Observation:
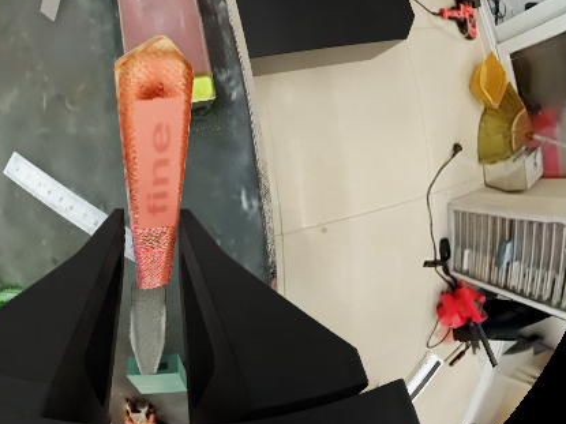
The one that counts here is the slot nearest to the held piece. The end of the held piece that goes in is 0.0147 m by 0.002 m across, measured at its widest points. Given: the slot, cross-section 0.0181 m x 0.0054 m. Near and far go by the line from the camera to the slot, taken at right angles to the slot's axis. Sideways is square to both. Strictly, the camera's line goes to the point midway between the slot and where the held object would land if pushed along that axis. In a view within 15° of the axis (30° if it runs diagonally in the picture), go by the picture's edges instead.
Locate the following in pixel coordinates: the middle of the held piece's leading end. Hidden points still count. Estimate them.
(148, 373)

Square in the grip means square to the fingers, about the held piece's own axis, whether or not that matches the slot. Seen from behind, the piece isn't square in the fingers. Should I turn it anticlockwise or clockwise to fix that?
clockwise

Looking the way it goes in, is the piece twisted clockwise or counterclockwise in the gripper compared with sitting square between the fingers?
It's twisted counterclockwise in the gripper.

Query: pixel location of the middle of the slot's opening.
(153, 366)

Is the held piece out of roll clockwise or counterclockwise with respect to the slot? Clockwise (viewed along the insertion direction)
counterclockwise

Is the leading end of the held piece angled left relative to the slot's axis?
yes

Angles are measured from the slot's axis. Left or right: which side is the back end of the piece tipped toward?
Right

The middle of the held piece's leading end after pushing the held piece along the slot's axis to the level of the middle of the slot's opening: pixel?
(150, 375)

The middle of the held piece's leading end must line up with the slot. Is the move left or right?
right

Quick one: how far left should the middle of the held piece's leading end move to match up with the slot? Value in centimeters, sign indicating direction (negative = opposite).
-0.48

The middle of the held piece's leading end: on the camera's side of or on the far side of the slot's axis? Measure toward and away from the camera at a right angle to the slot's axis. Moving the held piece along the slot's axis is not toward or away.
camera's side

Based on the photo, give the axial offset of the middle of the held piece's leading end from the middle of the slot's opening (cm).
0.43 cm
